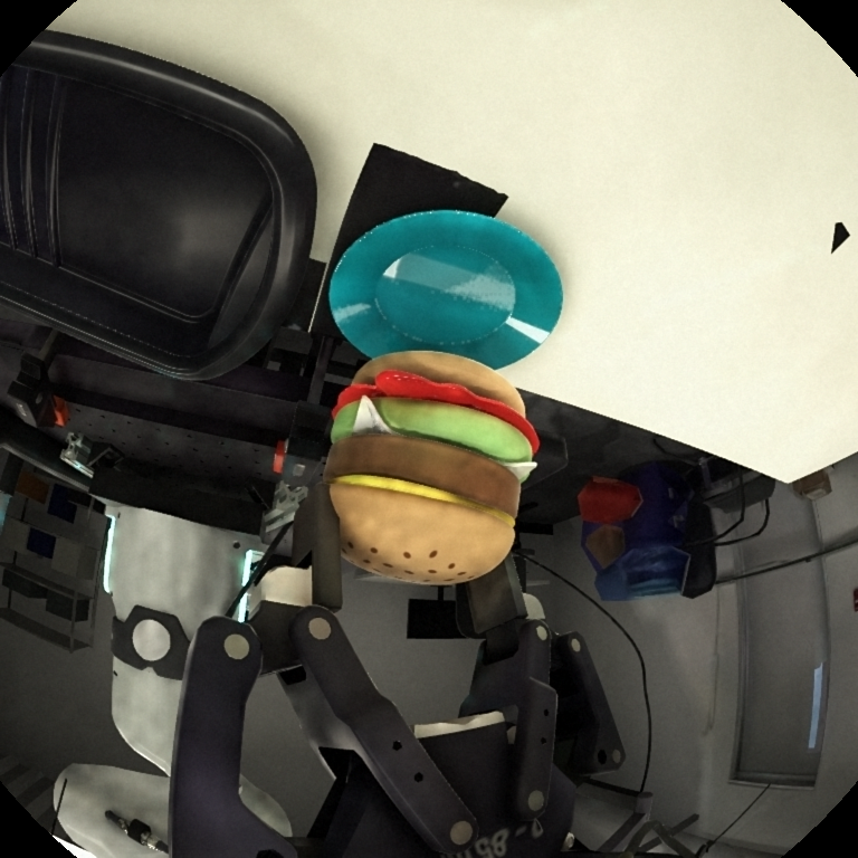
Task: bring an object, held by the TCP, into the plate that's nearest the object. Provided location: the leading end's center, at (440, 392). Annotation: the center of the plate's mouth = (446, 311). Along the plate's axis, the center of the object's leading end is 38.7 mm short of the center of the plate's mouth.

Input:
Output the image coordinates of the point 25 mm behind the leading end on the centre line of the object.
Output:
(427, 454)

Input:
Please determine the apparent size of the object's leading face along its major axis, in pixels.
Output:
157

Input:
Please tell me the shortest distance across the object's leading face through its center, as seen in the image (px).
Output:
72

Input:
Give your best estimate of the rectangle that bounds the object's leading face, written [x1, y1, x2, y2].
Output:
[364, 347, 519, 424]

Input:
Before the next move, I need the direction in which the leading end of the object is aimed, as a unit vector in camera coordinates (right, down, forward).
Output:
[0.19, -0.92, 0.35]

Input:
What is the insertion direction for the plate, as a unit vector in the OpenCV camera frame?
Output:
[0.04, -0.90, 0.44]

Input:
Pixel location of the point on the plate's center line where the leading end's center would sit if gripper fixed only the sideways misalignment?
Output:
(445, 387)

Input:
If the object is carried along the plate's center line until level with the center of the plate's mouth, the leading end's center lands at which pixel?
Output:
(442, 316)

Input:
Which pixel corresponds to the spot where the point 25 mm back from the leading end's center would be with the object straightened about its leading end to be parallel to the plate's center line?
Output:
(438, 453)

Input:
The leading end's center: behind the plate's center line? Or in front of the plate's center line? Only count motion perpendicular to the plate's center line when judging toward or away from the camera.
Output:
behind

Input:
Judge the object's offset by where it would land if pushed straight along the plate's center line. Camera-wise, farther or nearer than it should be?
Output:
Farther

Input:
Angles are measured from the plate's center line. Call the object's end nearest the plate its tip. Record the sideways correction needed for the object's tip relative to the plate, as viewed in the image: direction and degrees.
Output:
Left, 9°

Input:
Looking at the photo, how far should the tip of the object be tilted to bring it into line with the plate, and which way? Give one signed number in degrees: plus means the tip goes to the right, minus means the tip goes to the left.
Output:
-9°

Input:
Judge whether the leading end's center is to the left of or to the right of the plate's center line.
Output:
left

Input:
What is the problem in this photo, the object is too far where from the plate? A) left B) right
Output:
A

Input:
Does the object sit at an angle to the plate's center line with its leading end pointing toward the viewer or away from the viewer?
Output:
toward

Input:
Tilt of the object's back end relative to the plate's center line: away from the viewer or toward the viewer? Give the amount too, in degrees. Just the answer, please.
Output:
5 degrees away

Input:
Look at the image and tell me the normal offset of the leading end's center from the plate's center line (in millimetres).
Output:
4.0
